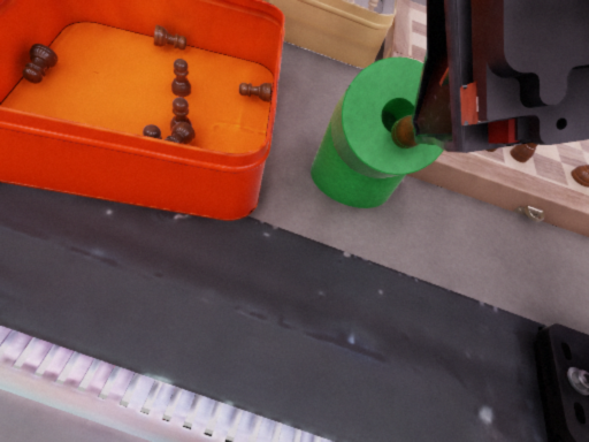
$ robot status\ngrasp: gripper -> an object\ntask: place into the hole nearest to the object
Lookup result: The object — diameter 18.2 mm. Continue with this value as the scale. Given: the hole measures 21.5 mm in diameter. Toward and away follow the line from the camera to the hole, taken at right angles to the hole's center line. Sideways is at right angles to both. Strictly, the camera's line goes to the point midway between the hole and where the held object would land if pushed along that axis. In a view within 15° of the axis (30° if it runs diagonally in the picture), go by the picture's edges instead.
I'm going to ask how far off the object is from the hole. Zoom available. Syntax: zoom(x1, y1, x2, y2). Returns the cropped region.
zoom(350, 70, 470, 190)
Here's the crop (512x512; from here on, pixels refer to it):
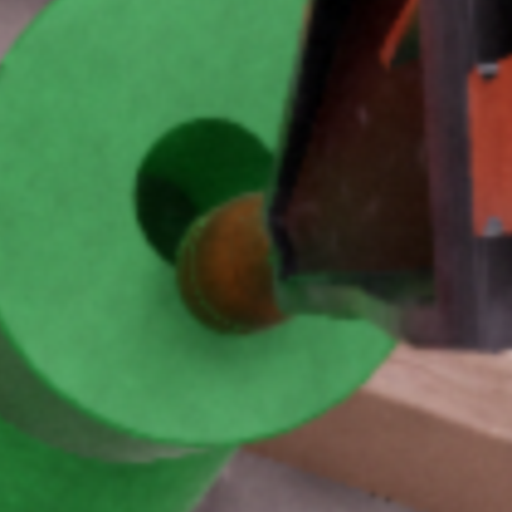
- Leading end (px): (237, 271)
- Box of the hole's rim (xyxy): [133, 117, 283, 275]
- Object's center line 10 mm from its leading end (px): (266, 257)
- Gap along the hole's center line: 1.8 mm
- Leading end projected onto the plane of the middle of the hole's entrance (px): (232, 274)
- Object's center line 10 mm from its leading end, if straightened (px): (267, 257)

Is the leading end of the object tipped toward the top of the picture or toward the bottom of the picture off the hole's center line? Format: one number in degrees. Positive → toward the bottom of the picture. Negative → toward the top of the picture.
+0.3
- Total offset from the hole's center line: 11.1 mm
